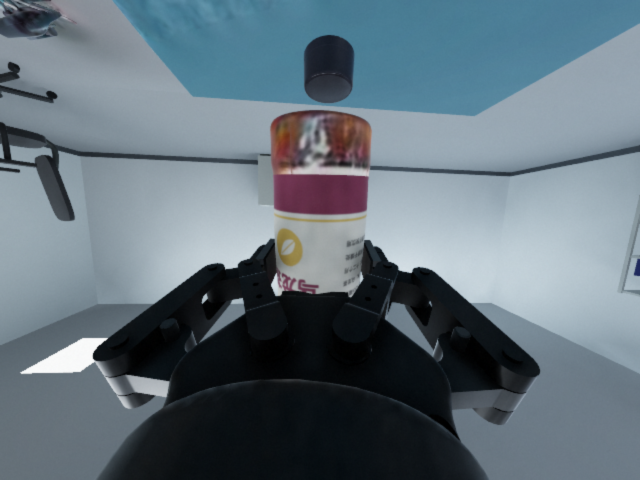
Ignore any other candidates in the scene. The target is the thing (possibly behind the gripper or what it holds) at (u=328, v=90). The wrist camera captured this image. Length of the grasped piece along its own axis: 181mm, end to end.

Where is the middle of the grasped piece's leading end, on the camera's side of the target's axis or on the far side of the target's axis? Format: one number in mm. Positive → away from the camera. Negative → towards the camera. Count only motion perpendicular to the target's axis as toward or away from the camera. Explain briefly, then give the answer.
Leading end at (320, 124), target at (328, 90)
Gap along the axis ≈ 20.4 mm
Pushed straight on, it lands at (321, 88)
Its miss has a component of 1.8 px towards the camera
Scale that way ≈ 1.04 px/mm
Offset = 1.8 / 1.04 = 1.7 mm
Answer: -1.7

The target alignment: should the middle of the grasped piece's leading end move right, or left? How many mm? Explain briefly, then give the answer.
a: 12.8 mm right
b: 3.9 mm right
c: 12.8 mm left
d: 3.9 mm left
Leading end at (320, 124), target at (328, 90)
Gap along the axis ≈ 20.4 mm
Pushed straight on, it lands at (321, 88)
Its miss has a component of 6.3 px left
Scale that way ≈ 1.61 px/mm
Offset = 6.3 / 1.61 = 3.9 mm
Answer: b

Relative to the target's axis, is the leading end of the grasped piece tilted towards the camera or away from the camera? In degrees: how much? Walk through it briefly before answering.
If it were straight, the grasped piece would be seen about 66° from end-on
It's seen about 76° from end-on
Its rear end leans 76 - 66 = 10° away from the camera, so its leading end points towards the camera
Answer: 10° towards
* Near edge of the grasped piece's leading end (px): (320, 106)
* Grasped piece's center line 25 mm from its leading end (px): (320, 166)
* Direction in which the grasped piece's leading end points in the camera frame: [0.02, -0.96, -0.29]
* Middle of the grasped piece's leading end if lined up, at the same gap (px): (327, 125)
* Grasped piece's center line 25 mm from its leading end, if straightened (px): (319, 165)
